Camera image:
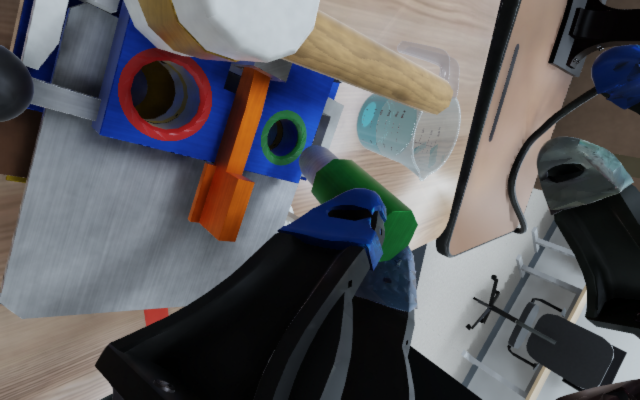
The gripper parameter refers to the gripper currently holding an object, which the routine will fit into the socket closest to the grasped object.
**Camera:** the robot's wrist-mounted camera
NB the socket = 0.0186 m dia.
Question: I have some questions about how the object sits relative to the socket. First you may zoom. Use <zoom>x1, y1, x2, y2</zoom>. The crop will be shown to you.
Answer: <zoom>230, 60, 390, 220</zoom>
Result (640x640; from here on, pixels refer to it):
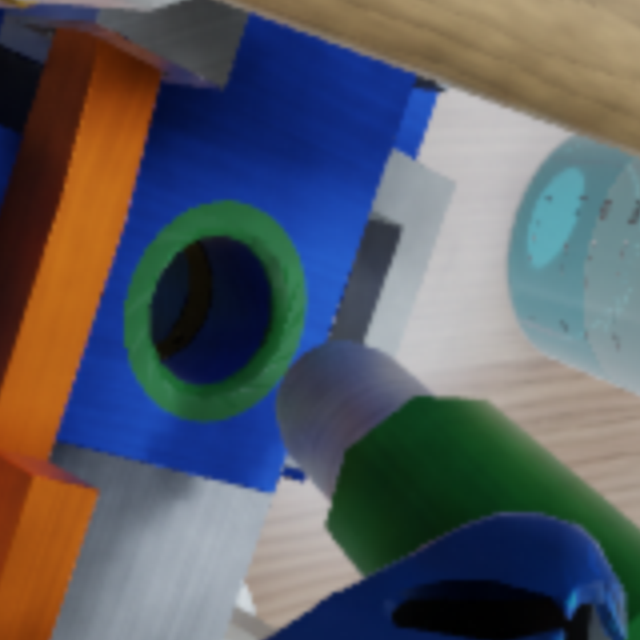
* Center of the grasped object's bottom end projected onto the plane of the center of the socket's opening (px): (266, 371)
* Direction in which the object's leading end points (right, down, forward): [-0.45, -0.52, 0.73]
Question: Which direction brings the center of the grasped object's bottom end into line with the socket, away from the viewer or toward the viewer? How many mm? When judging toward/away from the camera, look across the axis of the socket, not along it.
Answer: 10 mm toward
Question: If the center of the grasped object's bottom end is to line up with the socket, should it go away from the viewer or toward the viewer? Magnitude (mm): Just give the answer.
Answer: 10 mm toward
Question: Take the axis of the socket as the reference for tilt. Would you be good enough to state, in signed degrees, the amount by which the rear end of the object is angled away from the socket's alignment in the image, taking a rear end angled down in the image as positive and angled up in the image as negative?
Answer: +14°
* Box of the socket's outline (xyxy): [151, 232, 283, 392]
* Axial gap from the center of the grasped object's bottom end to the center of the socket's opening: 13 mm
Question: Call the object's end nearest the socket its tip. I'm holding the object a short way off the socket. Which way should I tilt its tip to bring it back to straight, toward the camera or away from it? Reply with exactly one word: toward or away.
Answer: toward
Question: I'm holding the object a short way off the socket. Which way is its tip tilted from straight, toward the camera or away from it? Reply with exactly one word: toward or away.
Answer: away
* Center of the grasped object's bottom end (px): (328, 394)
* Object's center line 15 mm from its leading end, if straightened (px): (412, 426)
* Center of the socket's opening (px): (219, 314)
